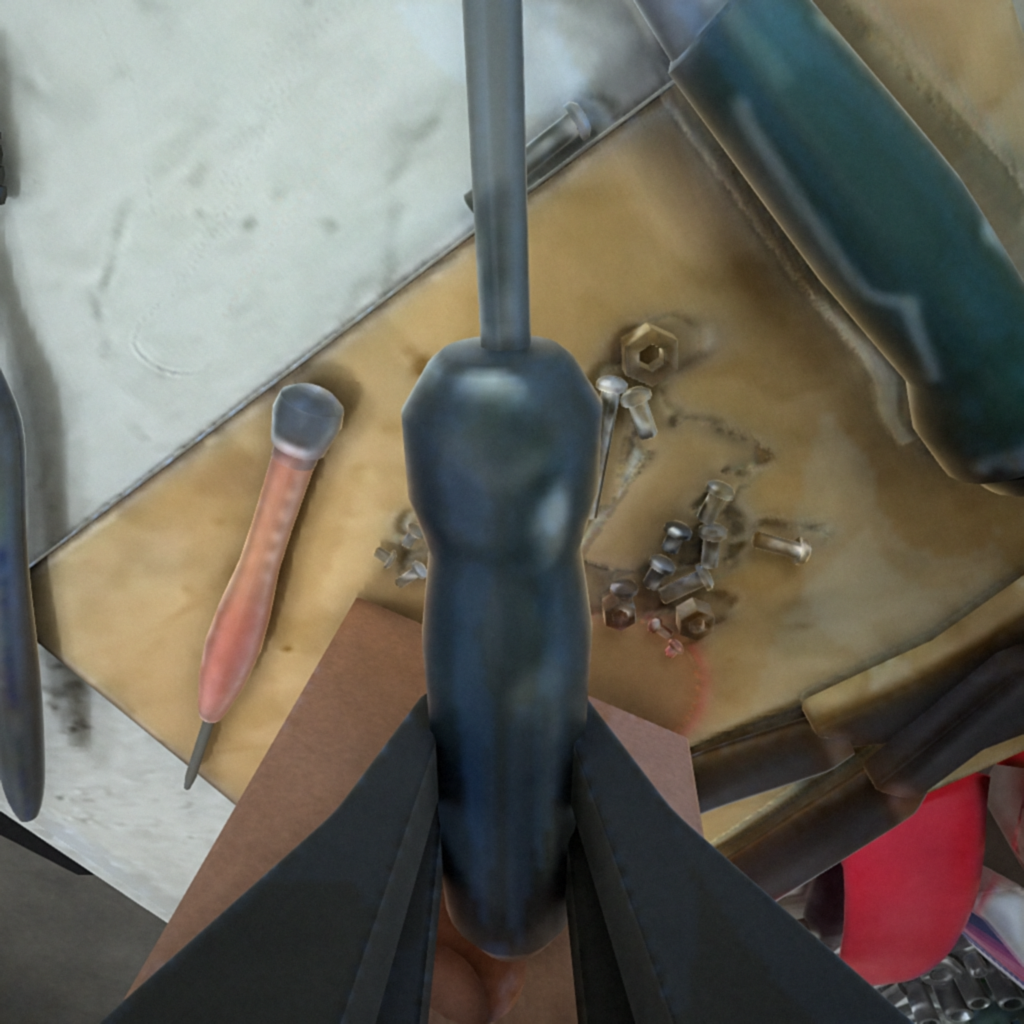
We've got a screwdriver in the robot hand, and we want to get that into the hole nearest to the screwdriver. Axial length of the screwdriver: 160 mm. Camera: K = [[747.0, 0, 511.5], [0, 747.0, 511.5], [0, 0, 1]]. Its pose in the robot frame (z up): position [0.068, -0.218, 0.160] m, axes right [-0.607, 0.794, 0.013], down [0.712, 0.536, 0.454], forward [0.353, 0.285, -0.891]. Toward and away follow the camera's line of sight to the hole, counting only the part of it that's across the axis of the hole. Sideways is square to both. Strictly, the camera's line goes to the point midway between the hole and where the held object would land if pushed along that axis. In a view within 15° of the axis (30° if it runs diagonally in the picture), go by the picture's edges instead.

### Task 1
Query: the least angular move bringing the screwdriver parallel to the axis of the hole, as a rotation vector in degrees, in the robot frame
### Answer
[0, 1, -24]
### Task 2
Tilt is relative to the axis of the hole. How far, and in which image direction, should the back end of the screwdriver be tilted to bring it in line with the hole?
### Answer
22° to the right
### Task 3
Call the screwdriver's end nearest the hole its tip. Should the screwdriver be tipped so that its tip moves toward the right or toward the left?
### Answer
Its tip should move toward the left.
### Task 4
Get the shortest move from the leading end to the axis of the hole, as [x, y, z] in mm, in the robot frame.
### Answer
[0.8, -3.3, -0.2]
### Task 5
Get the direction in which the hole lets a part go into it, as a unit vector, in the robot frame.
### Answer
[0.97, 0.24, 0.00]
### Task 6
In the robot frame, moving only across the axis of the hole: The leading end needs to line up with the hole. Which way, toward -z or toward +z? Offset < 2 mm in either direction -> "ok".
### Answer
ok
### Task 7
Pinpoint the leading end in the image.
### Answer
(512, 918)
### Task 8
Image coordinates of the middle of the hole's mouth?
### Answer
(466, 951)
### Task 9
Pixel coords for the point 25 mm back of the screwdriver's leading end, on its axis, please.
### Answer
(510, 795)
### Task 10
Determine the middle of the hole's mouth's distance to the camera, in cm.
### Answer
13.4 cm
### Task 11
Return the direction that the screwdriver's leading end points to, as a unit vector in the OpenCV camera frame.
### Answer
[0.01, 0.90, 0.44]
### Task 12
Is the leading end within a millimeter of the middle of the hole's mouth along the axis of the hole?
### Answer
no
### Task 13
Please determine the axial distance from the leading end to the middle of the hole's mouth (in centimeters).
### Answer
1.02
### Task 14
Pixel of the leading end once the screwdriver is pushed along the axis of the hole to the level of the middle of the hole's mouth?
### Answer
(486, 957)
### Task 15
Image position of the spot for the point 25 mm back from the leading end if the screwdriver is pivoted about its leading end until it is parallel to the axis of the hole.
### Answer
(586, 808)
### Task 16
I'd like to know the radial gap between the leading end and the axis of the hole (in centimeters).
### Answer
0.34
